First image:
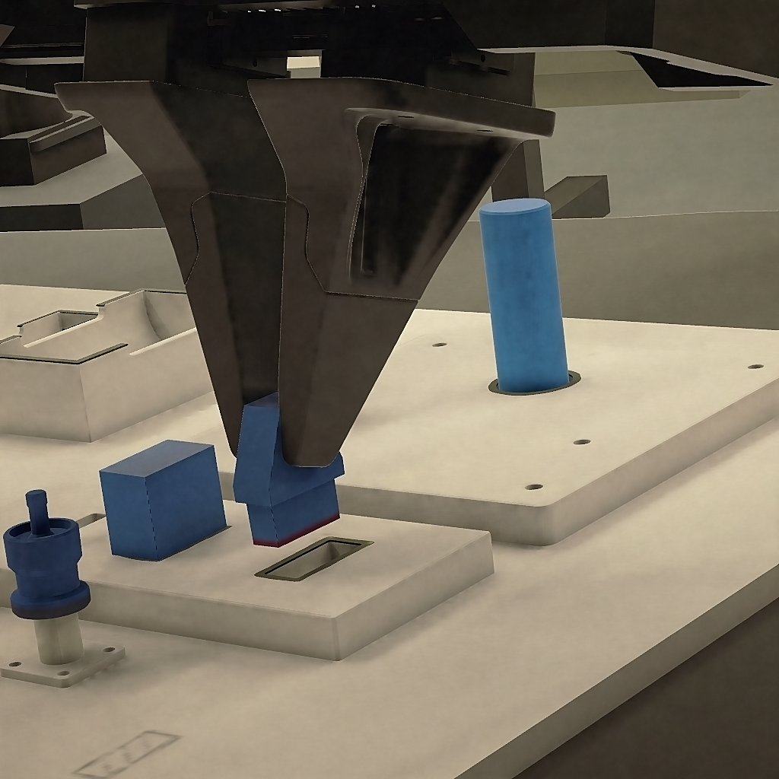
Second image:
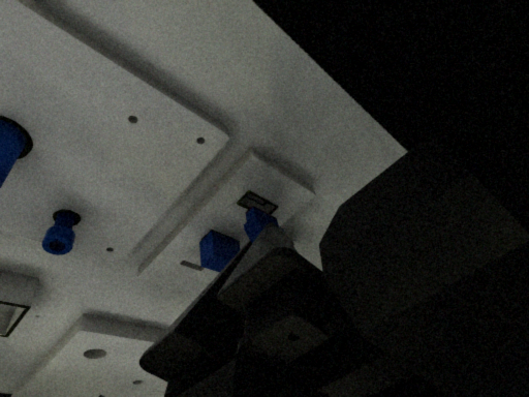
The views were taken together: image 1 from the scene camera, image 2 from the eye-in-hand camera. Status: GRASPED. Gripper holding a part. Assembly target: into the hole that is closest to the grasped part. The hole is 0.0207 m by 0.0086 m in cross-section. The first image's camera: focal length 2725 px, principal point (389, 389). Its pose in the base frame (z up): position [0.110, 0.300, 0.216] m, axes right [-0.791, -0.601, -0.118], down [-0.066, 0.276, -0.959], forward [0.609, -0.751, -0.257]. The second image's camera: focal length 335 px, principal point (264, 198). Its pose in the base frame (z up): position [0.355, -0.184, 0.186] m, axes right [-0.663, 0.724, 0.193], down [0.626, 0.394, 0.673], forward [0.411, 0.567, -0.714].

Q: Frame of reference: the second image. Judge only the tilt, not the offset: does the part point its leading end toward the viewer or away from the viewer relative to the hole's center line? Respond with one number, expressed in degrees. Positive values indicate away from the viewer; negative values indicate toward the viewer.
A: 0
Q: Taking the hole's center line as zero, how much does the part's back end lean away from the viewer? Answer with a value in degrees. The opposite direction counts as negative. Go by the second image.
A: 0
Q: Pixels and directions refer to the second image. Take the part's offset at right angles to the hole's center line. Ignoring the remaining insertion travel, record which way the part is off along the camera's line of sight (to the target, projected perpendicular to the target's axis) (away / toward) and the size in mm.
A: Away, 2.6 mm
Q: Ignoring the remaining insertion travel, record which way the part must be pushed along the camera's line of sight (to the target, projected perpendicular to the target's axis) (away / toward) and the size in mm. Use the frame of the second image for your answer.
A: Toward, 2.6 mm
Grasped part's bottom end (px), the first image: (296, 531)
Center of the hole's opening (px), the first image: (313, 558)
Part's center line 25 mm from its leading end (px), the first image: (278, 406)
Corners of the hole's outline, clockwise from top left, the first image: (262, 573), (329, 539), (363, 543), (296, 578)
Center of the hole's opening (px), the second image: (258, 205)
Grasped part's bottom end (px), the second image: (261, 215)
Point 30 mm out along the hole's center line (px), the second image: (268, 245)
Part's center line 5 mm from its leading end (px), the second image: (262, 221)
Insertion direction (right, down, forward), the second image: [-0.19, -0.67, 0.71]
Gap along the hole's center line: 6.1 mm
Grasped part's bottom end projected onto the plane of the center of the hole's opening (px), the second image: (259, 208)
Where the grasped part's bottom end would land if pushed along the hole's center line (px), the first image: (300, 561)
